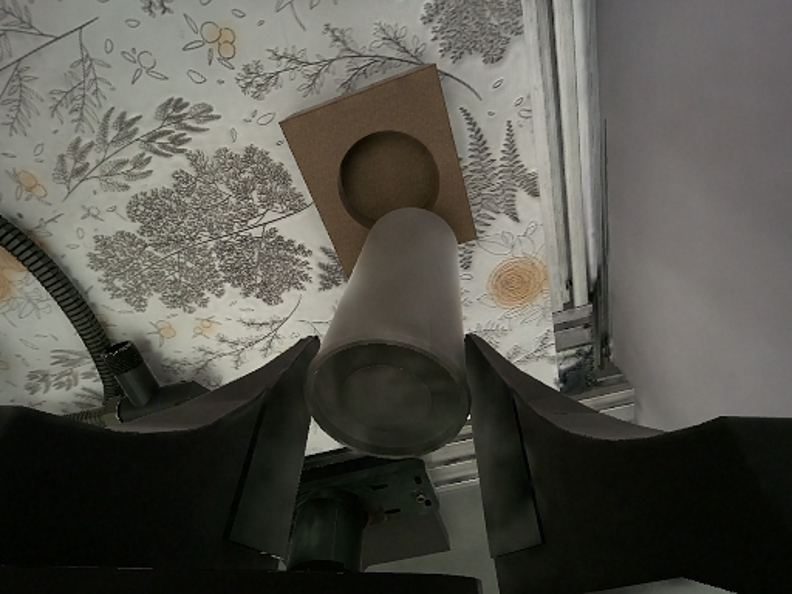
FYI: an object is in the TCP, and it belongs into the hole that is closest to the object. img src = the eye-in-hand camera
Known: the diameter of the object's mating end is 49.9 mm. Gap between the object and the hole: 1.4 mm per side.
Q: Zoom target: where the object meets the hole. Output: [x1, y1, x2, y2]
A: [240, 50, 670, 480]
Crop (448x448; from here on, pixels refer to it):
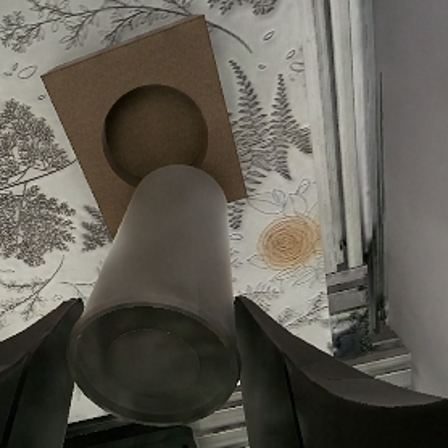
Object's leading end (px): (179, 209)
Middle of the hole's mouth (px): (155, 141)
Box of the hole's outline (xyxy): [102, 84, 208, 191]
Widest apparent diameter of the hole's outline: 107 px
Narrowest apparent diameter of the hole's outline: 106 px
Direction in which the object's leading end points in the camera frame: [0.10, -0.51, 0.85]
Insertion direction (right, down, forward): [-0.03, -0.51, 0.86]
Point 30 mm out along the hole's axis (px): (156, 160)
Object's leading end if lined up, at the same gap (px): (155, 145)
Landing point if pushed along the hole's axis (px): (178, 204)

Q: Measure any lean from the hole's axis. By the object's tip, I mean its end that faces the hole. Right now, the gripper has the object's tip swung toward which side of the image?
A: Right

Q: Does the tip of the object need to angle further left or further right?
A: Further left

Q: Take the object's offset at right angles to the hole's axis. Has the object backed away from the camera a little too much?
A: Yes

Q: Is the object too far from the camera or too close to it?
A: Too far from the camera, by 35.1 mm.

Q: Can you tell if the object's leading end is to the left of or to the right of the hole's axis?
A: Right
